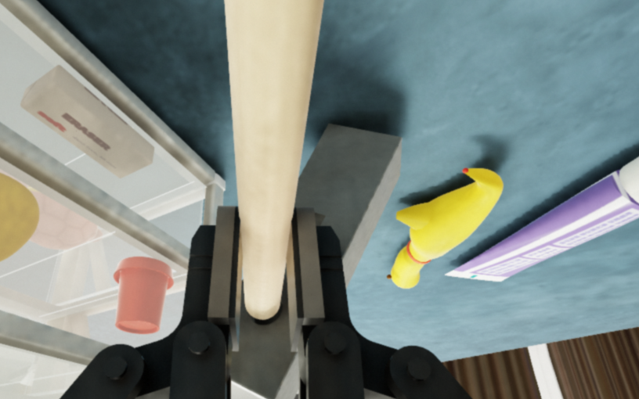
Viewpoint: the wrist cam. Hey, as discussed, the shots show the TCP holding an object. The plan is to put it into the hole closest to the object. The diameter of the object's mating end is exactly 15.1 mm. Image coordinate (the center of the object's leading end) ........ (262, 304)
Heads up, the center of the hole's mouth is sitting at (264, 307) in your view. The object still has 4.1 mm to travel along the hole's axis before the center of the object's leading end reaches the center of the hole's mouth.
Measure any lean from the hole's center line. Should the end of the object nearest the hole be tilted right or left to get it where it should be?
right
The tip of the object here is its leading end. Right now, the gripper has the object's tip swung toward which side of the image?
Left
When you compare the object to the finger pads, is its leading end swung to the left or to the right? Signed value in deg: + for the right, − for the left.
0
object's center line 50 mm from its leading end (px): (264, 249)
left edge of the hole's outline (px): (247, 309)
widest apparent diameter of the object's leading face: 34 px
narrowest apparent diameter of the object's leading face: 31 px
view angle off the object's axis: 21°
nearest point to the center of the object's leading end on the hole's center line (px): (262, 304)
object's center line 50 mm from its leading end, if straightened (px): (223, 249)
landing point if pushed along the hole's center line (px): (264, 308)
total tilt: 15°
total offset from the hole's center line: 0 mm
